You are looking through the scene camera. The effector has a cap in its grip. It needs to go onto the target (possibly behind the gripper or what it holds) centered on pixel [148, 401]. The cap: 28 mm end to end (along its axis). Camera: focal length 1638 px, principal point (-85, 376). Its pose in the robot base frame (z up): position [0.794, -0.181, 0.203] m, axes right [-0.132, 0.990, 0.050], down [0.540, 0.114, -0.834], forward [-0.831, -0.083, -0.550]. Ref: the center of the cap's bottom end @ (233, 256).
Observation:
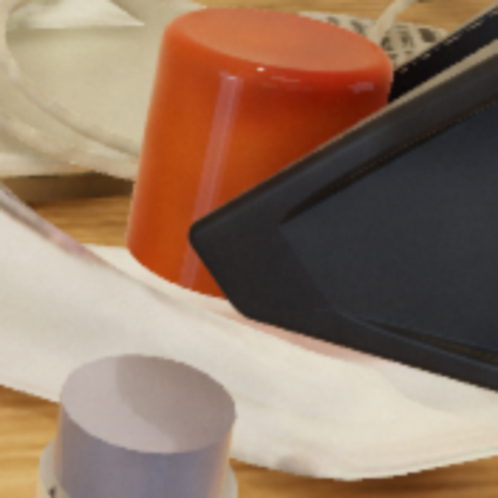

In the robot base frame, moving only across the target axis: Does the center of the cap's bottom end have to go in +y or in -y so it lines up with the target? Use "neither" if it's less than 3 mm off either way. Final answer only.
-y
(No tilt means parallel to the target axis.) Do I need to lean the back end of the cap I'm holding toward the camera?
Yes.
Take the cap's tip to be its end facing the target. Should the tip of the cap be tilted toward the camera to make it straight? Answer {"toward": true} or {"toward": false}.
{"toward": false}
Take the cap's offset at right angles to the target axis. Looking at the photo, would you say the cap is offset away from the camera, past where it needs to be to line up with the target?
Yes
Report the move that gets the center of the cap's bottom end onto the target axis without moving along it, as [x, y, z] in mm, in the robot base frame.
[7.3, -8.1, 0.0]
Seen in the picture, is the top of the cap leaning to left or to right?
right
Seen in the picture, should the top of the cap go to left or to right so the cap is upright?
left
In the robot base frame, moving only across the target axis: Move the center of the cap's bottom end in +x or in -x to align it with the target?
+x
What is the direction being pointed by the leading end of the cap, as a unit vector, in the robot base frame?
[0.09, -0.04, -1.00]
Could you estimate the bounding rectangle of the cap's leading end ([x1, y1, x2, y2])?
[124, 212, 344, 306]
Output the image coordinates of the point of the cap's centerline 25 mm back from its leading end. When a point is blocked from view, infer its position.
(276, 58)
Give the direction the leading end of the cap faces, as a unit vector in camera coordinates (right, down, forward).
[-0.10, 0.87, 0.48]
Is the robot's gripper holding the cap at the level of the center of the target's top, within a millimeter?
No
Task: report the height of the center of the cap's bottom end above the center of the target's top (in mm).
17.6 mm
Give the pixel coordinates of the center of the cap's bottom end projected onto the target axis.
(167, 278)
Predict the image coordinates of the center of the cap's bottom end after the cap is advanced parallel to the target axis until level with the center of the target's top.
(212, 376)
